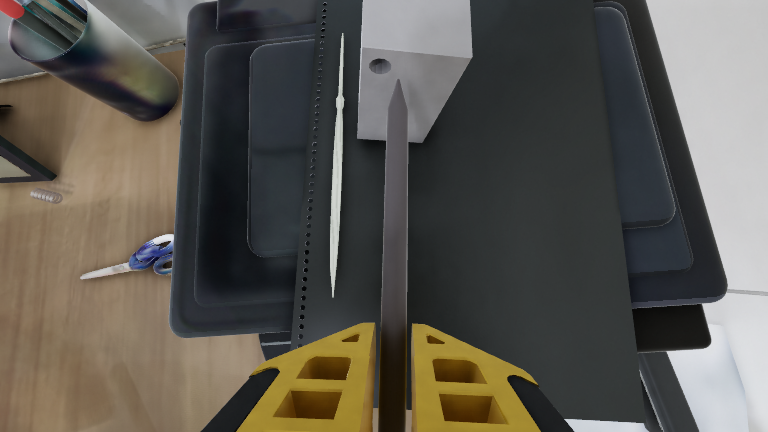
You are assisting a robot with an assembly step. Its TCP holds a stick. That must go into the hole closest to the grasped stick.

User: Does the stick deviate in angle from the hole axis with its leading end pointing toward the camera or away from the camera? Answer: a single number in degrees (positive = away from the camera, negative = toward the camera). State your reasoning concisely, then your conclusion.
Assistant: If it were straight, the stick would be seen about 54° from end-on
It's seen about 50° from end-on
Its tail end leans 54 - 50 = 4° toward the camera, so its leading end points away from the camera
So: 4

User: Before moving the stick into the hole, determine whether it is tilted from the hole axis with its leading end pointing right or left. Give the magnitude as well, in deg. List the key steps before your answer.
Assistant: Leading end at x=398, y=78
50 mm back along its center line: x=396, y=197
If it were straight, that would be at x=397, y=200
The difference has a component of 1.9 px left
At about 2.75 px/mm, that's 1.9 / 2.75 = 0.7 mm
Its tail end leans asin(0.7 / 50) = 1° that way, so its leading end points right
So: Right, 1 degree

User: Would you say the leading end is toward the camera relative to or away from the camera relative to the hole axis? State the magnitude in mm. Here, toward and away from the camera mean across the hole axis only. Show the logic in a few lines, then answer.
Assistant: Leading end at x=398, y=78, hole at x=380, y=66
Gap along the axis ≈ 11.4 mm
Pushed straight in, it lands at x=398, y=53
Its miss has a component of 13.0 px toward the camera
Scale that way ≈ 1.72 px/mm
Offset = 13.0 / 1.72 = 7.6 mm
So: Toward, 7.6 mm

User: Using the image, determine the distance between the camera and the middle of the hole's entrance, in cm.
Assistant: 13.7 cm

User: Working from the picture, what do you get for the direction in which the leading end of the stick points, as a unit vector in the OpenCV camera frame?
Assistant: [0.03, -0.97, 0.24]
